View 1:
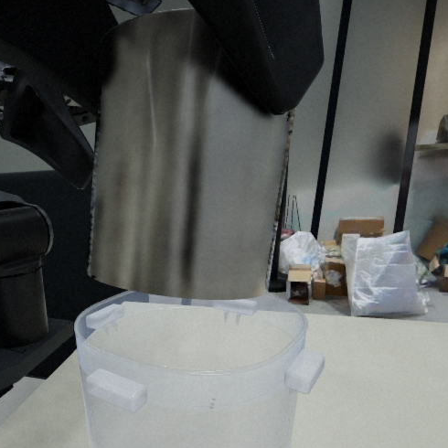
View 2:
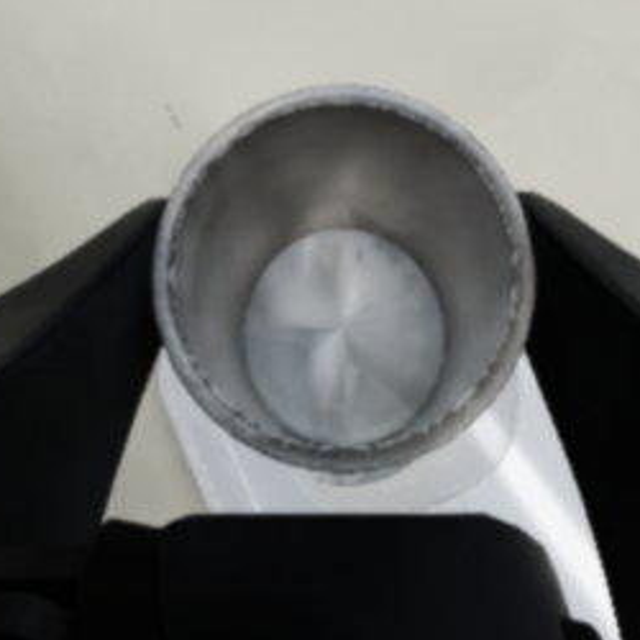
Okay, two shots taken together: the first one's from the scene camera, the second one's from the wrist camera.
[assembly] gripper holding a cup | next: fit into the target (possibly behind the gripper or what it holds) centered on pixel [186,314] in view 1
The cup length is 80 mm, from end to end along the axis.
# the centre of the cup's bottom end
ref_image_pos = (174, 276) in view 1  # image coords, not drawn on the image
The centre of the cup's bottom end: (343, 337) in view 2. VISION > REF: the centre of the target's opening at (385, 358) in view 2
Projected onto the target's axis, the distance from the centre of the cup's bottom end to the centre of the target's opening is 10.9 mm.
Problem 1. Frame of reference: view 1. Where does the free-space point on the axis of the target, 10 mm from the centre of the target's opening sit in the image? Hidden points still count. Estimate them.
(186, 288)

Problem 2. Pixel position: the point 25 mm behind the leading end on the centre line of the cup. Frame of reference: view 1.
(181, 212)

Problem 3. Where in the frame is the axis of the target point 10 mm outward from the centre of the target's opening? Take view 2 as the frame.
(387, 358)

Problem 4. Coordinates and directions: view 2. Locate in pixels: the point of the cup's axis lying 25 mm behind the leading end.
(343, 315)

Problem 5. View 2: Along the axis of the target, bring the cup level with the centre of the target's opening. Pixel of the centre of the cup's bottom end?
(344, 339)

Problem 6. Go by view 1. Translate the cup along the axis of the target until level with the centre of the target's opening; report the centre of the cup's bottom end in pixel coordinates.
(174, 302)

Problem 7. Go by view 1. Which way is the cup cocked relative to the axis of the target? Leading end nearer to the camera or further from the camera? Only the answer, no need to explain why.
nearer

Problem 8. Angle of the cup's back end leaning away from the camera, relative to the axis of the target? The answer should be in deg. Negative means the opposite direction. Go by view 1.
6

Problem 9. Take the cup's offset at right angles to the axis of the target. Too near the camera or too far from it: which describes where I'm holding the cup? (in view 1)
Too far from it.

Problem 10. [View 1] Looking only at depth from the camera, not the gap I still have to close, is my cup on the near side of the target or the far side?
It's on the far side.
